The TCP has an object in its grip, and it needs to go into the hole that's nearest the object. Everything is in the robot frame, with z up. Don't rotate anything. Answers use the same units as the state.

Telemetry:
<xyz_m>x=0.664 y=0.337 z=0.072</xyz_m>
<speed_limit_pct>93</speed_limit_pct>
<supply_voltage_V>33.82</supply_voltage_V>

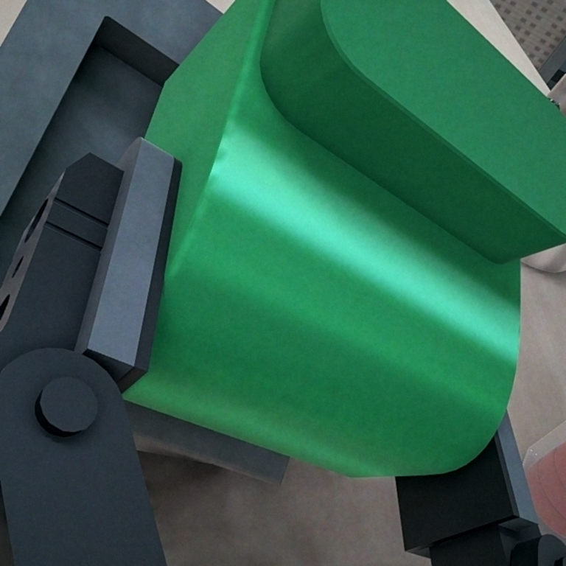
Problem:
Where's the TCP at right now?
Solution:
x=0.664 y=0.337 z=0.072
